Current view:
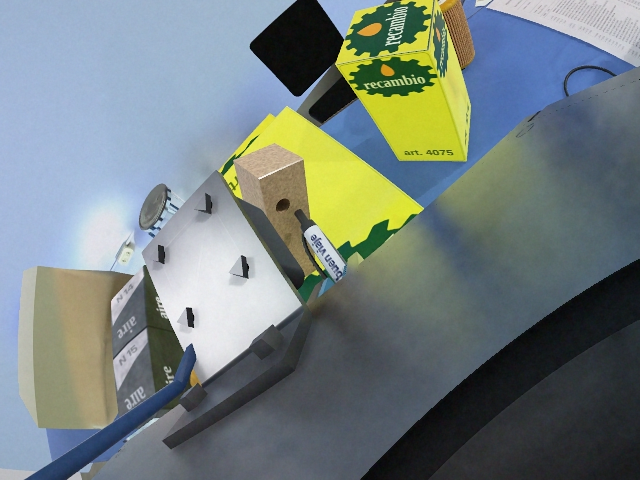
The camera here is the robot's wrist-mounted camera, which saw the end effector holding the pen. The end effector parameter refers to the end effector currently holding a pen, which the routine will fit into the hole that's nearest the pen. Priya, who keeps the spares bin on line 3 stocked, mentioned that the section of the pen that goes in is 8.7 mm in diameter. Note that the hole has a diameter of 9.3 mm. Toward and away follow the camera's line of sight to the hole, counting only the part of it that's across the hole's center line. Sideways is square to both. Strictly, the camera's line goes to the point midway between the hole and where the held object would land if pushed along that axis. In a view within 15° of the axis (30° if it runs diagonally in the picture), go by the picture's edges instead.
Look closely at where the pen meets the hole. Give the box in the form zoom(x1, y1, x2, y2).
zoom(260, 150, 360, 250)
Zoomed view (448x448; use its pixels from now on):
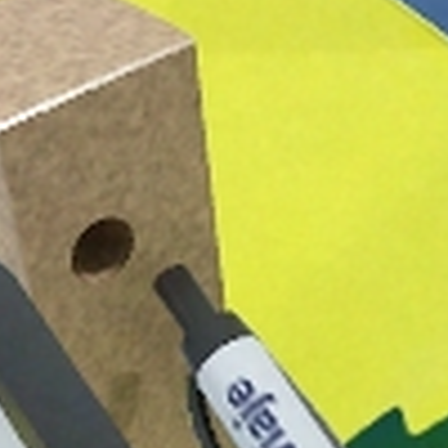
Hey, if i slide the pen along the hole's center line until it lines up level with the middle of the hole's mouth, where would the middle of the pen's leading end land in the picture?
(145, 260)
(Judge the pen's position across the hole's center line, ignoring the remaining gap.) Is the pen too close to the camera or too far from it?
Too far
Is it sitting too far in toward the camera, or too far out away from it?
Too far out away from it
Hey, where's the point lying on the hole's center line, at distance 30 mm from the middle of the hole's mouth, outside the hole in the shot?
(251, 363)
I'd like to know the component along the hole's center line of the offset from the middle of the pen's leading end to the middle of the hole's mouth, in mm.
5.5 mm
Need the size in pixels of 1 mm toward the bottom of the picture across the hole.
8.0
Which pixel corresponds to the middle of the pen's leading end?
(170, 279)
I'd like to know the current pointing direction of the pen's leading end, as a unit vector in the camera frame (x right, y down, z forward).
[-0.52, -0.73, 0.46]
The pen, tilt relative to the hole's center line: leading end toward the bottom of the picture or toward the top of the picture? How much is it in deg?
up, 15.2°
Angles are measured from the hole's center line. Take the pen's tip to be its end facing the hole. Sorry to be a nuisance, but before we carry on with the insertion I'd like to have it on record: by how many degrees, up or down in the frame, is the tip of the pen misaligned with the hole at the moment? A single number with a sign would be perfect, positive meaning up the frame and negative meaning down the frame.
+15.2°
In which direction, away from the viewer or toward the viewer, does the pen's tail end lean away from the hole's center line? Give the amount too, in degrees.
away, 8.9°
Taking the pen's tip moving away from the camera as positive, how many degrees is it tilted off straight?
-8.9°
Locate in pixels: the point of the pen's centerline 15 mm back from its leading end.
(230, 363)
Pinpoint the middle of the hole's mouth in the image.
(102, 251)
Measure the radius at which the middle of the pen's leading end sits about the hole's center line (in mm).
7.5 mm
